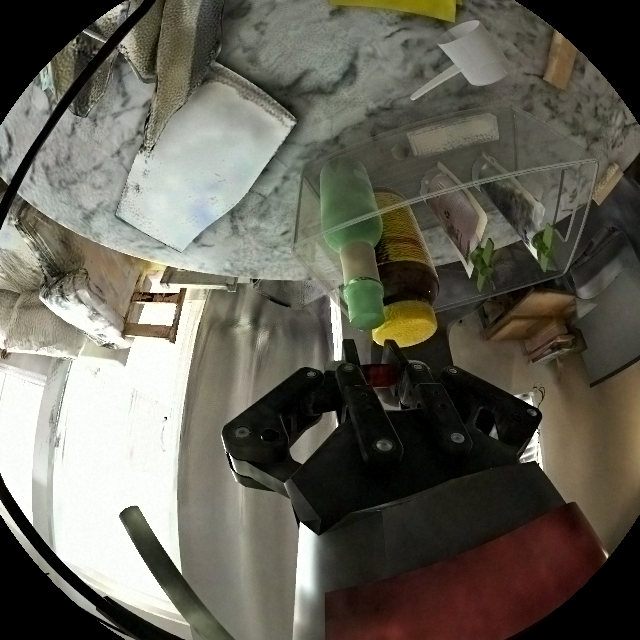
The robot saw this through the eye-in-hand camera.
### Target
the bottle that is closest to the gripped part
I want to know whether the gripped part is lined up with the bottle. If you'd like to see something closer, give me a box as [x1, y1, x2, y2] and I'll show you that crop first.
[330, 310, 460, 440]
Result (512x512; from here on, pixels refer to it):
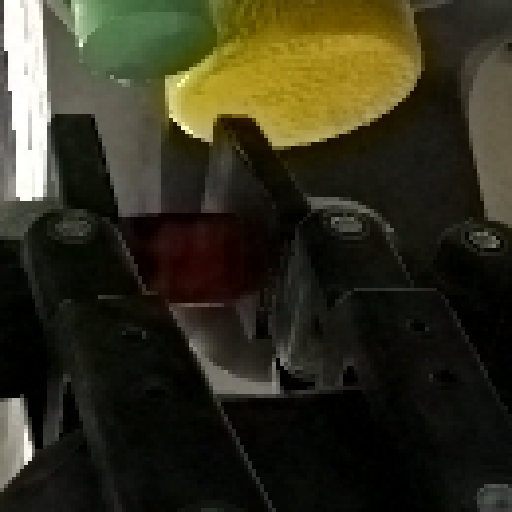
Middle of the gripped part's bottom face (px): [165, 220]
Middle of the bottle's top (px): [149, 47]
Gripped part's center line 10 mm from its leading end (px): [166, 285]
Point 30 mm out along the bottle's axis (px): [171, 233]
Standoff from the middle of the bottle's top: 23.5 mm
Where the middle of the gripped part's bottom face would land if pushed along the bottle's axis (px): [149, 85]
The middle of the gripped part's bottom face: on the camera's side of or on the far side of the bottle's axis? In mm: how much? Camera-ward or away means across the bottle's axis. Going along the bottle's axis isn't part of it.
12.5 mm to the far side
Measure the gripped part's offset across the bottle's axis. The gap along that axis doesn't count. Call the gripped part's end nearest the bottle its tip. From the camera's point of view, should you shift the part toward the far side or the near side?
The near side
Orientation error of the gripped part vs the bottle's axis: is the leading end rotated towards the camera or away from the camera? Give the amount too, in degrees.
14° towards
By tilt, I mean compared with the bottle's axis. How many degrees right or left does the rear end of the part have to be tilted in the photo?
4° right.
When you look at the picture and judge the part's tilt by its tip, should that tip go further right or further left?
The tip should go further left.
